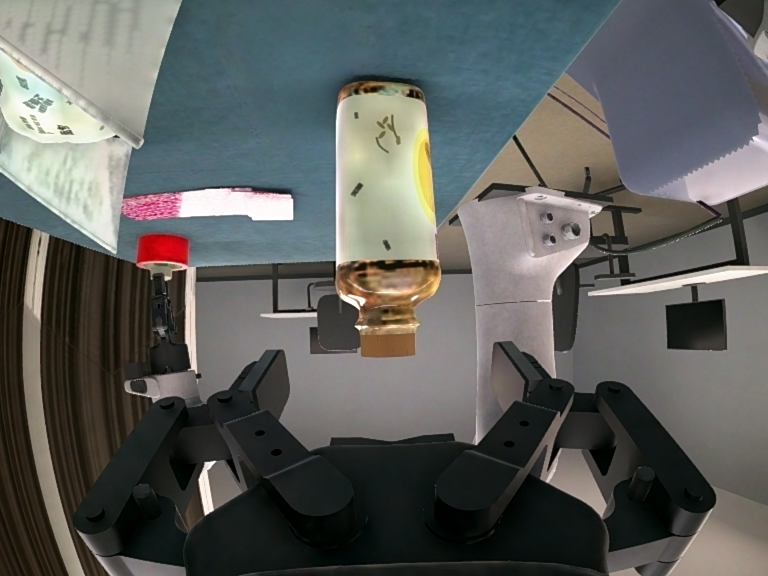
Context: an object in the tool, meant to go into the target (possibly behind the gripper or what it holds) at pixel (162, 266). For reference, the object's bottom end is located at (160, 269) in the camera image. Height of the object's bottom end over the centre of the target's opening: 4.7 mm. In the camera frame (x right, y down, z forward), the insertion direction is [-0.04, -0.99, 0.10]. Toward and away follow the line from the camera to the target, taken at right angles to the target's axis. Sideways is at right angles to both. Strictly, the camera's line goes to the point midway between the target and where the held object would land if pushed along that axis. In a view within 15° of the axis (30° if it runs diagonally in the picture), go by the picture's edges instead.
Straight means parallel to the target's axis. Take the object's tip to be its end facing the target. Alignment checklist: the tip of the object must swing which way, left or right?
right
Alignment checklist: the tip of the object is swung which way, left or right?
left
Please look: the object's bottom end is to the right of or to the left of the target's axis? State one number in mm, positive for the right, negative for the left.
-2.2
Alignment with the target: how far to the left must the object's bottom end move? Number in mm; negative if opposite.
-2.2
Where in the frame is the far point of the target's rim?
(162, 269)
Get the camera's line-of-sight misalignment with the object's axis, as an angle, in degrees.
76
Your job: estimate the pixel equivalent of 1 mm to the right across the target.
0.5
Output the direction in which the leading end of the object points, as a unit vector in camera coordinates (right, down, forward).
[-0.16, -0.98, 0.13]
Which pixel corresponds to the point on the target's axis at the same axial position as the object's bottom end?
(162, 268)
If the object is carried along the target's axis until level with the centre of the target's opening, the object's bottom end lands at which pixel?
(161, 266)
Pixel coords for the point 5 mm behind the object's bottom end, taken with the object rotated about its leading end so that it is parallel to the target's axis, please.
(160, 271)
